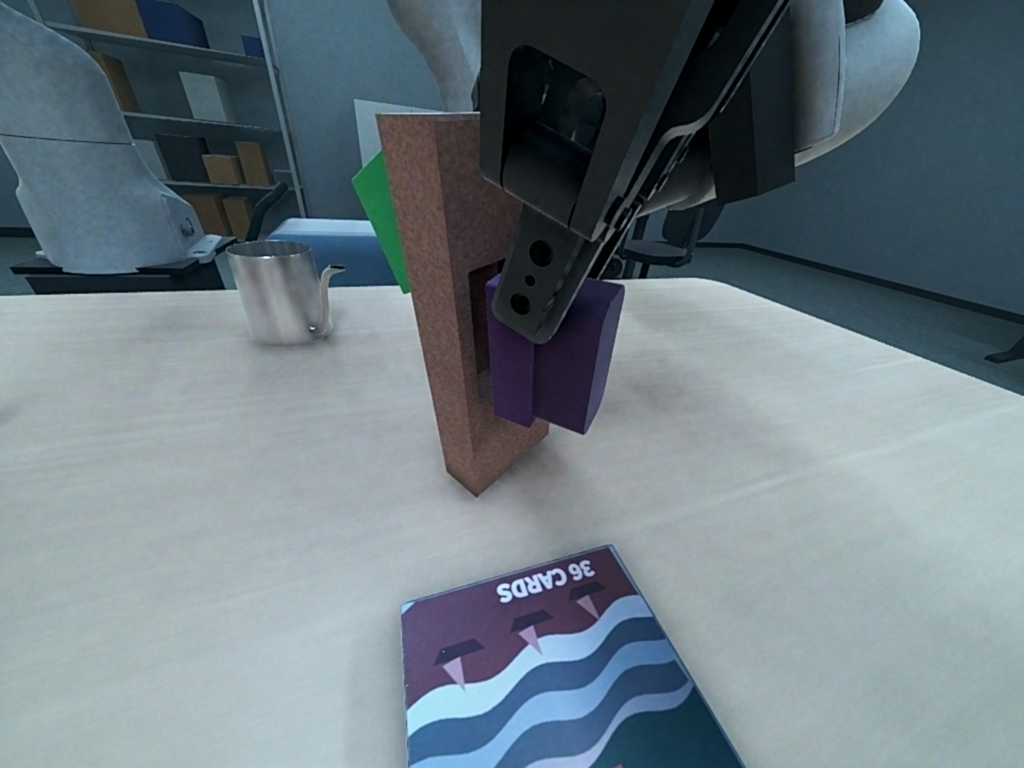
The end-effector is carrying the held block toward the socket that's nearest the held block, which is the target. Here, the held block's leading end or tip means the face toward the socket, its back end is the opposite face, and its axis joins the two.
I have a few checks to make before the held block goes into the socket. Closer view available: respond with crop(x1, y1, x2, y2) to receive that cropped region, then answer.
crop(380, 150, 720, 490)
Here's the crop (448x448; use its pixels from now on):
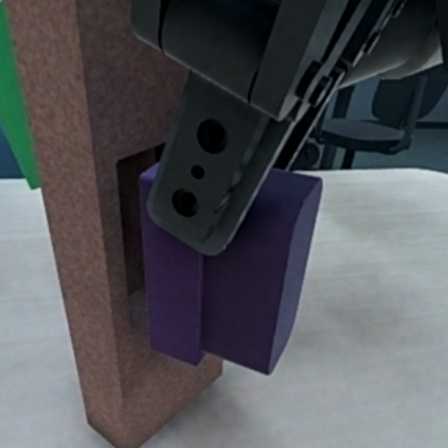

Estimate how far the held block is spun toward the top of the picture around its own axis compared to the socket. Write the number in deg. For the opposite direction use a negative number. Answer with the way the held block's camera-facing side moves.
-1

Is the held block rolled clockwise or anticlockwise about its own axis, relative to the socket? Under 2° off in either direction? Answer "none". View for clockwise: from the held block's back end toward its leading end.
none

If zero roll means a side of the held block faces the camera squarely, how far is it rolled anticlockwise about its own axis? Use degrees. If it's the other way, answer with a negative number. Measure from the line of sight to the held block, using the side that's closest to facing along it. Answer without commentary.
36

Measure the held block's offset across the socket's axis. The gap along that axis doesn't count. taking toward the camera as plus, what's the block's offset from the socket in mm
+1.8 mm

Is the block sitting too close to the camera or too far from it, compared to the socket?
Too close

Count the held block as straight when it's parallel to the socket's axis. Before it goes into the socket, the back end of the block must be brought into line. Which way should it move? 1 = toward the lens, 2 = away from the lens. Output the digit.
1

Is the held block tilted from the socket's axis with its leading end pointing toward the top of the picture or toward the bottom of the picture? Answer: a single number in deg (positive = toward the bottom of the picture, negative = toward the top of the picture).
9
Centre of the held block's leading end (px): (170, 250)
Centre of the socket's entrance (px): (161, 240)
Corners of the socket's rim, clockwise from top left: (115, 160), (196, 131), (192, 294), (131, 336)
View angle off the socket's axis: 53°
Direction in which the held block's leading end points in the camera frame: [-0.88, -0.30, 0.38]
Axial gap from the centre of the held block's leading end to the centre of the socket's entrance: 6.3 mm
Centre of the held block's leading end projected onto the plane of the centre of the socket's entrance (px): (156, 243)
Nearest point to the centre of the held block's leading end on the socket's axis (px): (175, 247)
